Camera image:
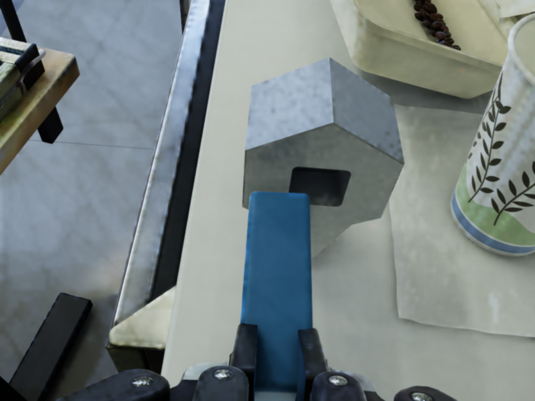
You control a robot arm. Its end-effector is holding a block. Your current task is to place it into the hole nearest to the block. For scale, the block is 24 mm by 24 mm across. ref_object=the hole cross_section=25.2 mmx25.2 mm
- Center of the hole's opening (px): [318, 187]
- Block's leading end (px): [278, 208]
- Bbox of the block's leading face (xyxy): [250, 188, 309, 225]
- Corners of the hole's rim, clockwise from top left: [292, 166], [352, 171], [340, 207], [286, 202]
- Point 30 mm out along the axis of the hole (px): [319, 244]
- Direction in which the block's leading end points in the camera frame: [0.04, -0.78, 0.62]
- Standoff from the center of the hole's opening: 15.5 mm
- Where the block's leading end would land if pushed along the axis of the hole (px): [279, 180]
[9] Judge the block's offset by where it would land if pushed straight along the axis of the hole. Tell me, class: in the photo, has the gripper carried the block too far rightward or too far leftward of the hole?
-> It has carried it too far leftward.
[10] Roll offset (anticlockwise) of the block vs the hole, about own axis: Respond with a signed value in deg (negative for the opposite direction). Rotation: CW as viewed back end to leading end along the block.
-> 3
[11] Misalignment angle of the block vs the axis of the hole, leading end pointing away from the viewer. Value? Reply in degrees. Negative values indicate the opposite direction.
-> 0
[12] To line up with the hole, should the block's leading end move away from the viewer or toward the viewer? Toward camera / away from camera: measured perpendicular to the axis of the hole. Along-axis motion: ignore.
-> Away
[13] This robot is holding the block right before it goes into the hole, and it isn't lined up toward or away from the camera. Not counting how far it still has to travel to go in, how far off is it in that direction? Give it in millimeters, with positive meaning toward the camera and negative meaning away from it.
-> +5.1 mm
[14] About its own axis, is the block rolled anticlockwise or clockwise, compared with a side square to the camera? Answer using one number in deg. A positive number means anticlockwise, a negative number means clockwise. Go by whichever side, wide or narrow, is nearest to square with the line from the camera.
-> -1
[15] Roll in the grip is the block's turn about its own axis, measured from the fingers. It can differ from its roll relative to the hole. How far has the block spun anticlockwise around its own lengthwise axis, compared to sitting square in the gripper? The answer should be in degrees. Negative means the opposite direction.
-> 1
